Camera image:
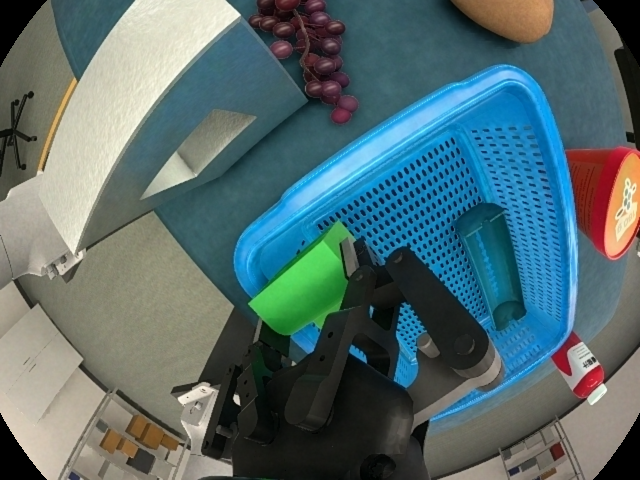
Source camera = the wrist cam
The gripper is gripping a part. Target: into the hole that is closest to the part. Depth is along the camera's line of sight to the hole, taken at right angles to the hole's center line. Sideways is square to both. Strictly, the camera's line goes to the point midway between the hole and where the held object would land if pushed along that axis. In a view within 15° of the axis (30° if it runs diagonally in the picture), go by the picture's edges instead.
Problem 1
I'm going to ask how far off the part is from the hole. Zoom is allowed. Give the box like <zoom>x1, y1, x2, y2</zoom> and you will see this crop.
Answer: <zoom>10, 0, 370, 360</zoom>
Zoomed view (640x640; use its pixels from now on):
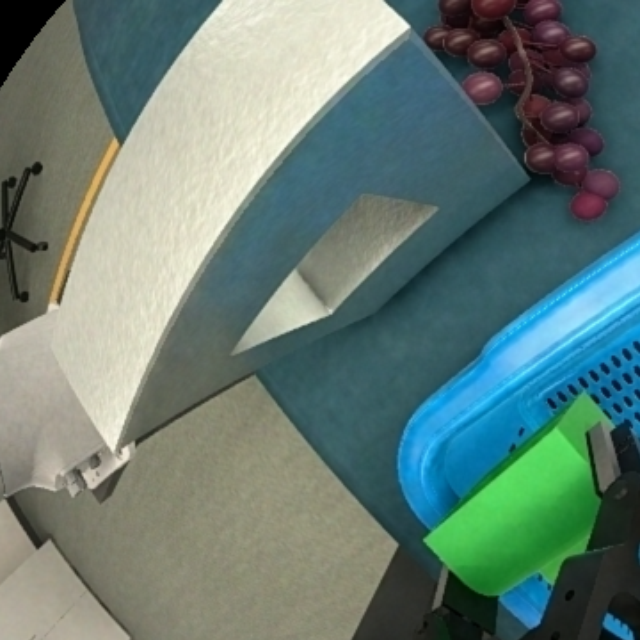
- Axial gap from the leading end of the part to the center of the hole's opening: 88.7 mm
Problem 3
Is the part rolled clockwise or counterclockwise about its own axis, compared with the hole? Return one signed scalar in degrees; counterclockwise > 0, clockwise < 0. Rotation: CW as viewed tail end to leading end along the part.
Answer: 0
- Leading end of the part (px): (510, 457)
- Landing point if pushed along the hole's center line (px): (353, 270)
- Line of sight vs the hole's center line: 74 degrees
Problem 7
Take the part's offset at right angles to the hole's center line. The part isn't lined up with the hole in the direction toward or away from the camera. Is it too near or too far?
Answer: Too far
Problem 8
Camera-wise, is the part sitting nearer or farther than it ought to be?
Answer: farther
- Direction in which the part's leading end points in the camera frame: [-0.66, -0.75, -0.06]
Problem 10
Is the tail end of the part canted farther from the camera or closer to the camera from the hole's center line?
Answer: Closer
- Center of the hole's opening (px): (341, 269)
